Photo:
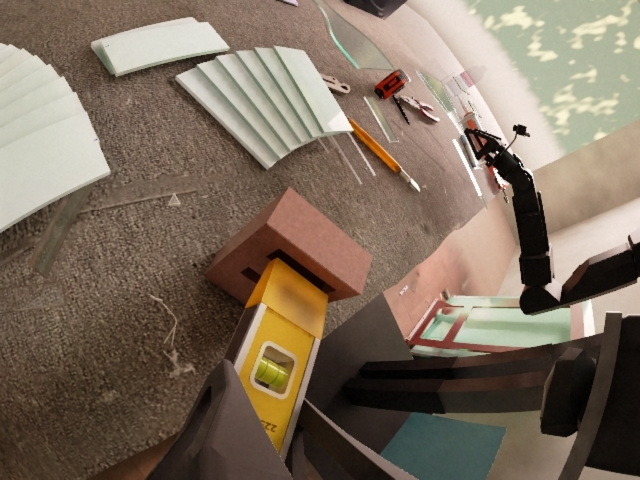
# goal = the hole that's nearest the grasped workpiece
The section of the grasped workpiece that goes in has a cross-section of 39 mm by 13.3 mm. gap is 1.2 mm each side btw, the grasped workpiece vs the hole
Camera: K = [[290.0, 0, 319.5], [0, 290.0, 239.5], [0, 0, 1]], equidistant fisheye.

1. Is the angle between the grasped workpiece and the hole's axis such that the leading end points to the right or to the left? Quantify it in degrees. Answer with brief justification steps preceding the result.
Leading end at [299, 279]
50 mm back along its center line: [269, 360]
If it were straight, that would be at [263, 361]
The difference has a component of 5.6 px to the right
At about 2.08 px/mm, that's 5.6 / 2.08 = 2.7 mm
Its tail end leans asin(2.7 / 50) = 3° that way, so its leading end points to the left
So: 3° left
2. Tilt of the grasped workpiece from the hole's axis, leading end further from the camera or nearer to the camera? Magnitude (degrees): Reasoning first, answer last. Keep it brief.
If it were straight, the grasped workpiece would be seen about 63° from end-on
It's seen about 56° from end-on
Its tail end leans 63 - 56 = 7° nearer to the camera, so its leading end points further from the camera
So: 7° further
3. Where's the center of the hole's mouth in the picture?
[301, 273]
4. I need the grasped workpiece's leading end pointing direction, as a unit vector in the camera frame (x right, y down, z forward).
[0.25, -0.70, 0.67]
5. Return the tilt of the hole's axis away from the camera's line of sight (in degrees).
62
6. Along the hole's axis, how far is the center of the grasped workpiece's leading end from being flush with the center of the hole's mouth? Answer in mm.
2.9 mm
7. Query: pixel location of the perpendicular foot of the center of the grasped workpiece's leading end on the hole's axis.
[299, 277]
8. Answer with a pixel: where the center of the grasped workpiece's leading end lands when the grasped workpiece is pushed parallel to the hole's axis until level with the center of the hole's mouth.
[301, 275]
